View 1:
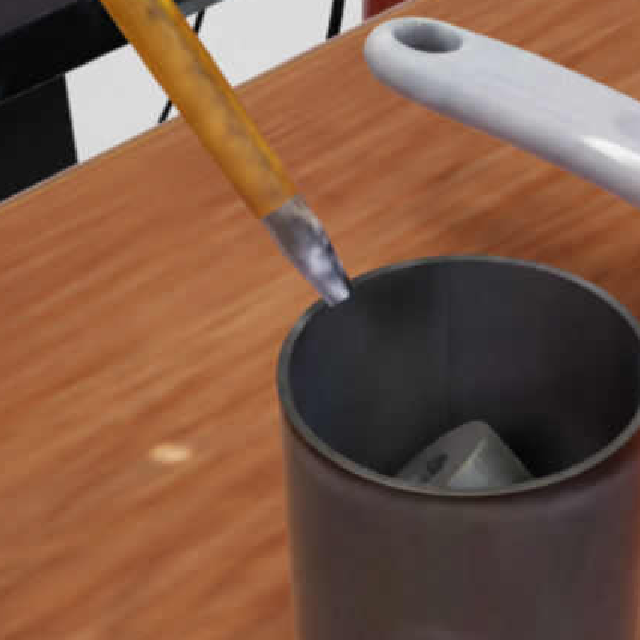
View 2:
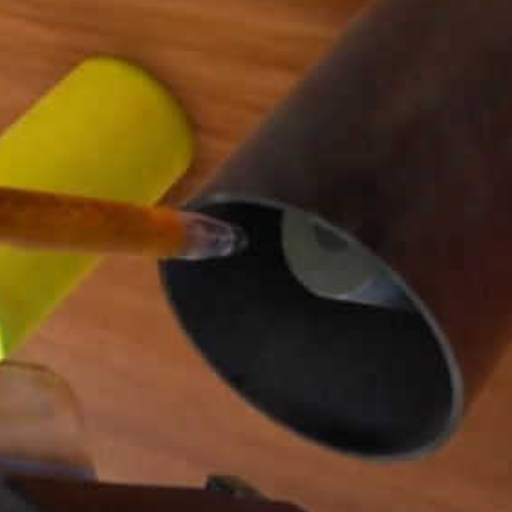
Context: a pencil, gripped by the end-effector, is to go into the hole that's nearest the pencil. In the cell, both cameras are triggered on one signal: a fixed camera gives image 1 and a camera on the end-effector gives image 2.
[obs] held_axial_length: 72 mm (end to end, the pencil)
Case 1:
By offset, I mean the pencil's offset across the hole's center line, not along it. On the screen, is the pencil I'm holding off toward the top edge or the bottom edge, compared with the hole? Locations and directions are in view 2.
bottom
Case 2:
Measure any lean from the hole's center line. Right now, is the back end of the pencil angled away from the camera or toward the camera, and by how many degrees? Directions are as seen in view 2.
Toward the camera, 6 degrees
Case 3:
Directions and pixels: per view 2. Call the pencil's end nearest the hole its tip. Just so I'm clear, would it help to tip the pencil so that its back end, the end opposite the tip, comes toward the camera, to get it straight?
No
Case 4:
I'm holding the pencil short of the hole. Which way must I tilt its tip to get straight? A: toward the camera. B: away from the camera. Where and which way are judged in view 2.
A
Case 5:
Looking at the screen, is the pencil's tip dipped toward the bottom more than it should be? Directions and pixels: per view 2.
No
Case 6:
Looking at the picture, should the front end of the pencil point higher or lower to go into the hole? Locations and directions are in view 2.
lower
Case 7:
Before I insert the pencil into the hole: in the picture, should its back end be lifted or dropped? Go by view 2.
Lifted
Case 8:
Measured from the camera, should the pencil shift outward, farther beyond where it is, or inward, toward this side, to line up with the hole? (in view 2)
Outward
